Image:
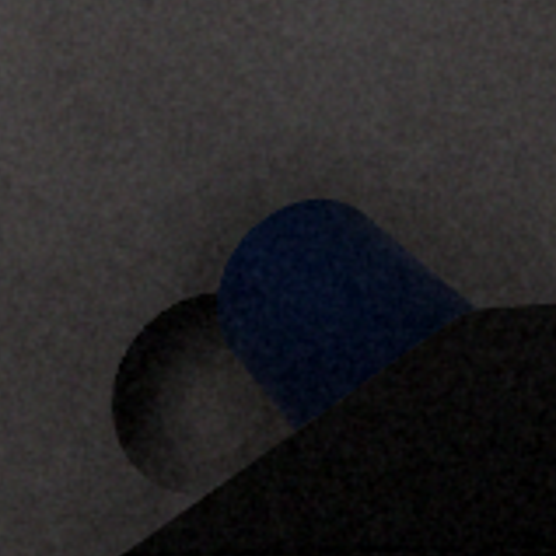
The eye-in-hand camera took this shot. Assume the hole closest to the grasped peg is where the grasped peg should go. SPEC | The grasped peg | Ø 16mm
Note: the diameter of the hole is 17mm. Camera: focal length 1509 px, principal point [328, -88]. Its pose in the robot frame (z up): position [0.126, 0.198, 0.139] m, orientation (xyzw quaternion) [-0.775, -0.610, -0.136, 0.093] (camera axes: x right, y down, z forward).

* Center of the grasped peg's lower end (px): [302, 286]
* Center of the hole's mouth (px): [214, 394]
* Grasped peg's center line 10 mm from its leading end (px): [355, 339]
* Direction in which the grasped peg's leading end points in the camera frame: [-0.43, -0.20, 0.88]
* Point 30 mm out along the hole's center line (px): [327, 541]
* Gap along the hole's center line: 3.5 mm
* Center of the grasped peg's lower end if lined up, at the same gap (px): [224, 408]
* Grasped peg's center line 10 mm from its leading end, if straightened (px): [342, 318]

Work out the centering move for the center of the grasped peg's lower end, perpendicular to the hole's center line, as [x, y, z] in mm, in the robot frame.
[7.8, -8.9, 0.0]

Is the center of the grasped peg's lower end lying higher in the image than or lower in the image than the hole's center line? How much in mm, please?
Higher, 9.6 mm

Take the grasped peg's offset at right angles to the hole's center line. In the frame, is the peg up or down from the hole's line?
It's up from the line in the frame.

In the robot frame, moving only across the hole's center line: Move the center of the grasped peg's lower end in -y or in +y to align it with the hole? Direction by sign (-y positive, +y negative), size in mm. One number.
8.9

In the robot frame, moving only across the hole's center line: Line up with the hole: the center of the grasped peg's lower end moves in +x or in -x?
+x

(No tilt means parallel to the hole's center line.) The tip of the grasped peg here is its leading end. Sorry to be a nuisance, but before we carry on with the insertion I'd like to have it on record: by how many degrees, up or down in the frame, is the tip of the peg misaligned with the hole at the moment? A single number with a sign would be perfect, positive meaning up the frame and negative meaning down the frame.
+11°

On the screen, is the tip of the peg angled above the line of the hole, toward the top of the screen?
Yes

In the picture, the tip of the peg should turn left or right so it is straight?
right

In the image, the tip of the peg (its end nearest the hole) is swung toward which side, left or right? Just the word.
left
